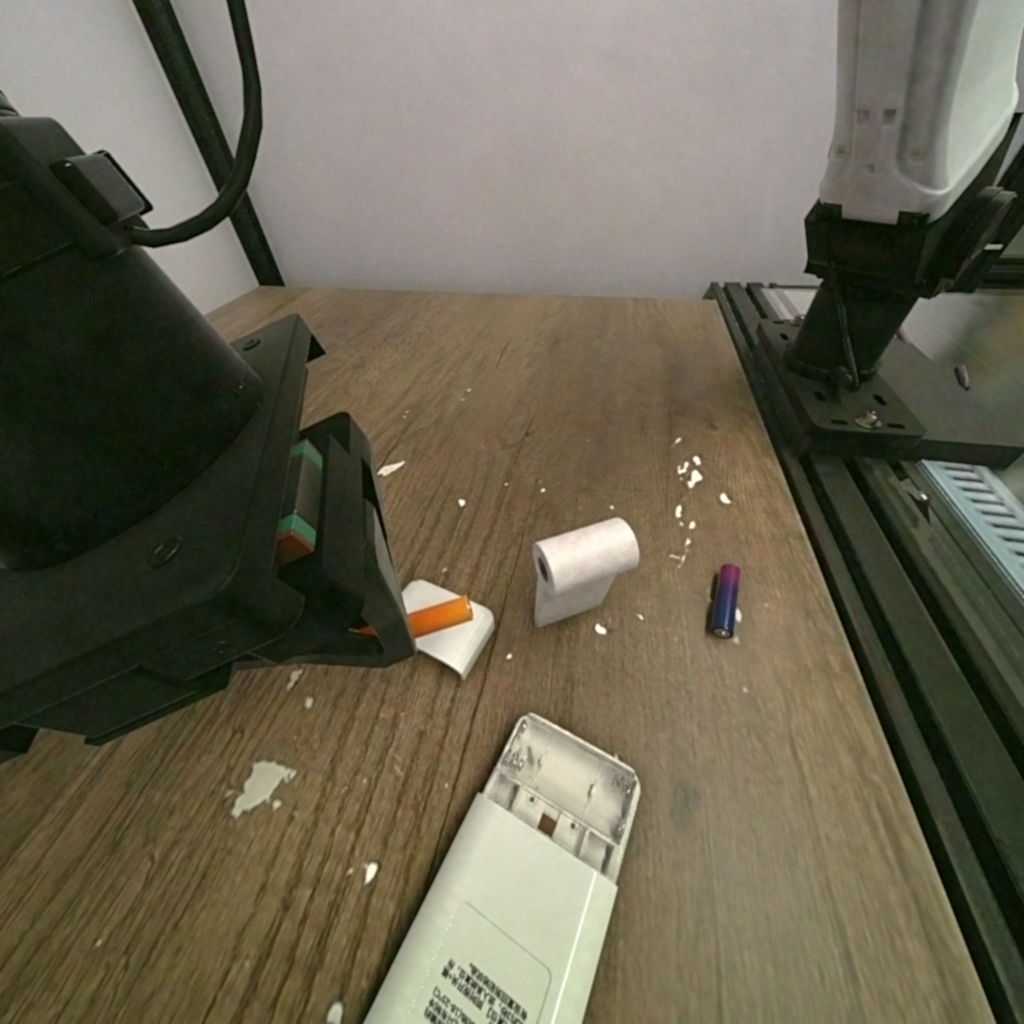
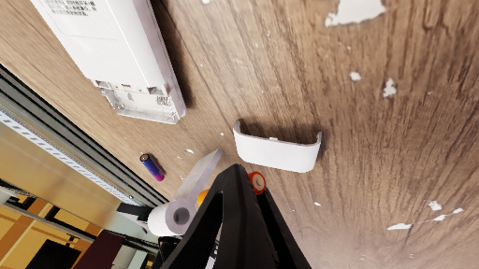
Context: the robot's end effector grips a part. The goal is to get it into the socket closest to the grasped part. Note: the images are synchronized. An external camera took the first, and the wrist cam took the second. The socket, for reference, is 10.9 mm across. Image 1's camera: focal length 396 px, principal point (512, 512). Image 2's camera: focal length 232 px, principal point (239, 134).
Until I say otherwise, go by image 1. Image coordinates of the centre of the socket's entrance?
(542, 569)

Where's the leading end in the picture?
(470, 607)

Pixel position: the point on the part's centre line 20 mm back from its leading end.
(422, 622)

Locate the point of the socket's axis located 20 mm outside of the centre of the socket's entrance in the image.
(497, 584)

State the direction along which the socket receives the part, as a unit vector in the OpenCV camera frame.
[0.94, -0.27, 0.21]

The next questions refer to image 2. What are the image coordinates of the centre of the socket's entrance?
(181, 216)

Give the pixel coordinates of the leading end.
(204, 200)

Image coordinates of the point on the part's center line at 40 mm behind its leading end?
(253, 183)

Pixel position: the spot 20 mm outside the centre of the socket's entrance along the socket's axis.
(195, 213)

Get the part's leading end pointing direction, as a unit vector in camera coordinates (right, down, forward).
[-0.65, 0.37, 0.66]

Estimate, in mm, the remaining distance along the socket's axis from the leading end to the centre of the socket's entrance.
32.4 mm

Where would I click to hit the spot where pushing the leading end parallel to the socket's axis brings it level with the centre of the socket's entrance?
(182, 206)

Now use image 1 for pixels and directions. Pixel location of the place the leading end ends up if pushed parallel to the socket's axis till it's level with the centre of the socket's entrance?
(545, 582)

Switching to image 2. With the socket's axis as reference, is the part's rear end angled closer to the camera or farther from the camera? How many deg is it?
Farther, 6.3°

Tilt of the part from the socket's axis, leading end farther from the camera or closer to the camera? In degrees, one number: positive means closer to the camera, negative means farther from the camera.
6.3

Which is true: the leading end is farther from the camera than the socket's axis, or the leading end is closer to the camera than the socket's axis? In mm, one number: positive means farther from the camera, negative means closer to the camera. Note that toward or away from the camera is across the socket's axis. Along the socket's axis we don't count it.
1.2

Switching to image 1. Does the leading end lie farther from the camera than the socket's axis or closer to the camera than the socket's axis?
Farther
